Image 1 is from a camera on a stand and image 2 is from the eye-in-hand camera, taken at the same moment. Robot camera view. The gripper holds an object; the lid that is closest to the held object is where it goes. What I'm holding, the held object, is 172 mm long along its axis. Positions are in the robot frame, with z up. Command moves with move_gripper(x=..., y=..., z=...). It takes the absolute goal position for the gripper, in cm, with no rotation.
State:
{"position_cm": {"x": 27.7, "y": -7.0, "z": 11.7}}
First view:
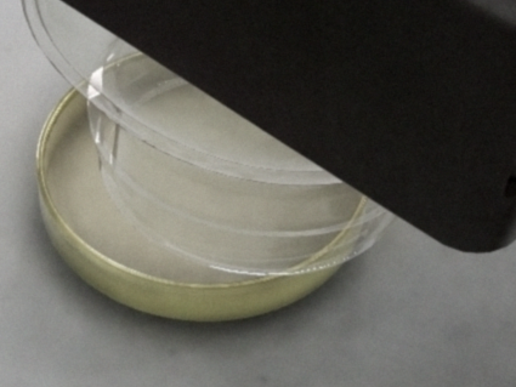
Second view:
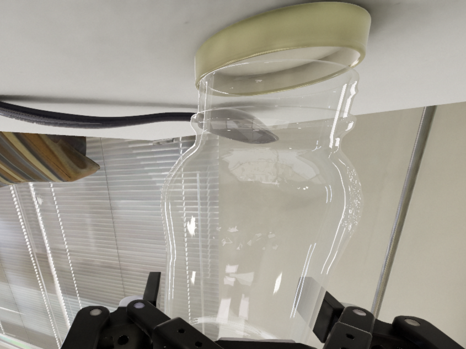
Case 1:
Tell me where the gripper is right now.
{"x": 27.7, "y": -7.0, "z": 11.7}

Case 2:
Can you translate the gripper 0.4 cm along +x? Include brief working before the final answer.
Now at {"x": 27.7, "y": -7.0, "z": 11.7}
Move by {"x": 0.4, "y": 0.0, "z": 0.0}
x: 27.7 + 0.4 = 28.1
y: -7.0 + 0.0 = -7.0
z: 11.7 + 0.0 = 11.7
=> move_gripper(x=28.1, y=-7.0, z=11.7)
